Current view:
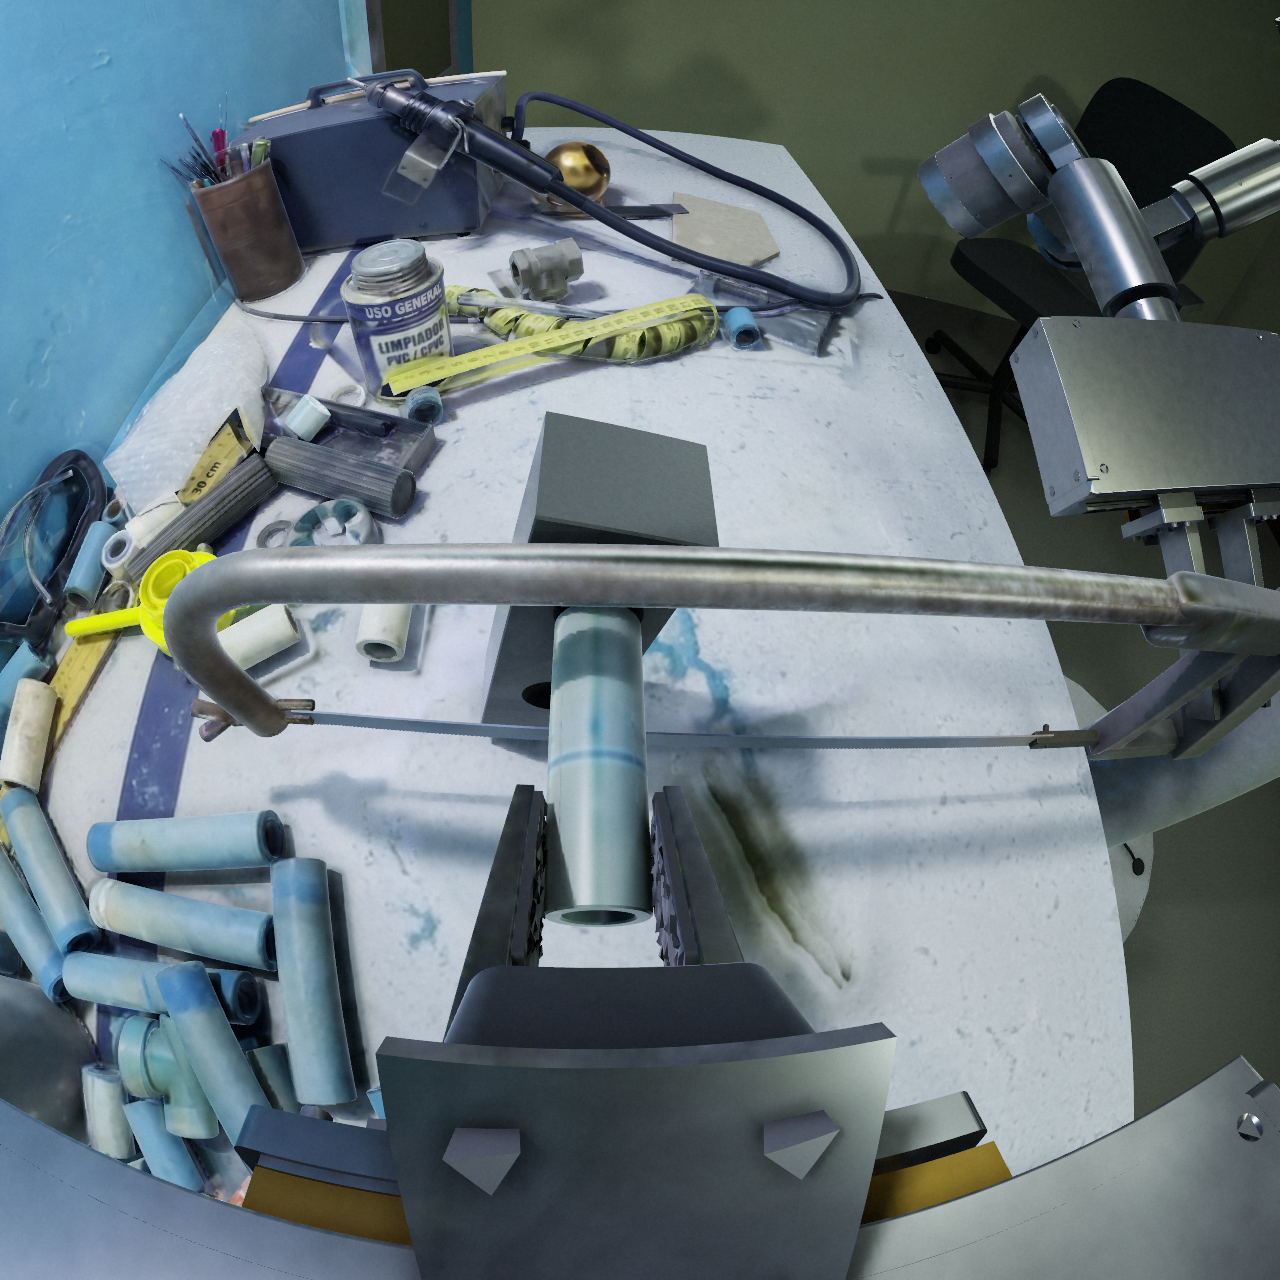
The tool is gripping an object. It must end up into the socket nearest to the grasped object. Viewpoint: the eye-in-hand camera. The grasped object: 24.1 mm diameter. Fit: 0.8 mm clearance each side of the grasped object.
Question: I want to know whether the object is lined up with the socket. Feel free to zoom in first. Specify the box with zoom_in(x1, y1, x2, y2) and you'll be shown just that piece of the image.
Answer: zoom_in(440, 500, 870, 930)
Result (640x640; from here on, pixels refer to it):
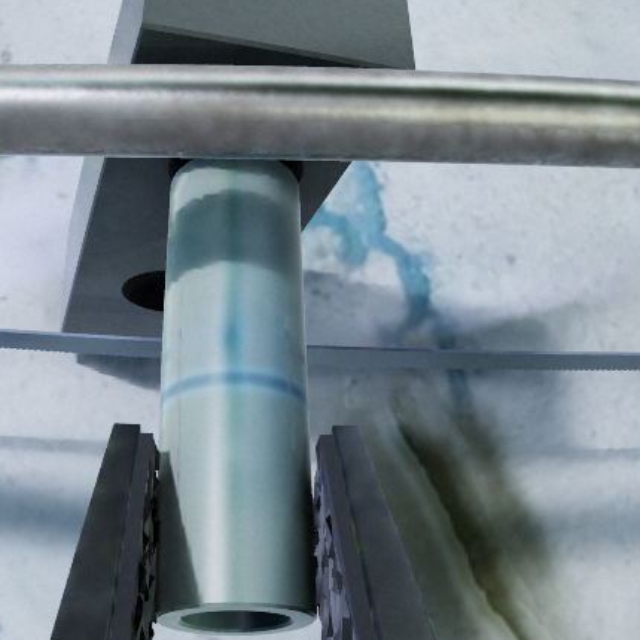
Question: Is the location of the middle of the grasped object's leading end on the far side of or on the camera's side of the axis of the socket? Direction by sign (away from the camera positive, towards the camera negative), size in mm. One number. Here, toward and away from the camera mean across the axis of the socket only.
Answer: 0.1
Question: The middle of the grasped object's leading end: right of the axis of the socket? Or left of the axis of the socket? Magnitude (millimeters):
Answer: left, 0.1 mm
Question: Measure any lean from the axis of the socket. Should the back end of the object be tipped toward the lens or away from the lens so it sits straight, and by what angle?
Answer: Away from the lens, 8°
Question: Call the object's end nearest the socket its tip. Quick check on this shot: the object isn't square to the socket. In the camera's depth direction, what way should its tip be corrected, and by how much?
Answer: Toward the camera, 8°
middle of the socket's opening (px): (235, 171)
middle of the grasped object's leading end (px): (234, 189)
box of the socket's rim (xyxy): [167, 134, 303, 204]
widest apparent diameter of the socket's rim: 135 px
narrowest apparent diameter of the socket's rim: 70 px
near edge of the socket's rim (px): (236, 134)
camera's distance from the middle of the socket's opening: 17.8 cm
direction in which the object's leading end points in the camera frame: [-0.03, -0.81, 0.59]
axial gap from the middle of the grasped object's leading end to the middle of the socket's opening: 3.9 mm
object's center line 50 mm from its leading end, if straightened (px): (234, 451)
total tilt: 8 deg
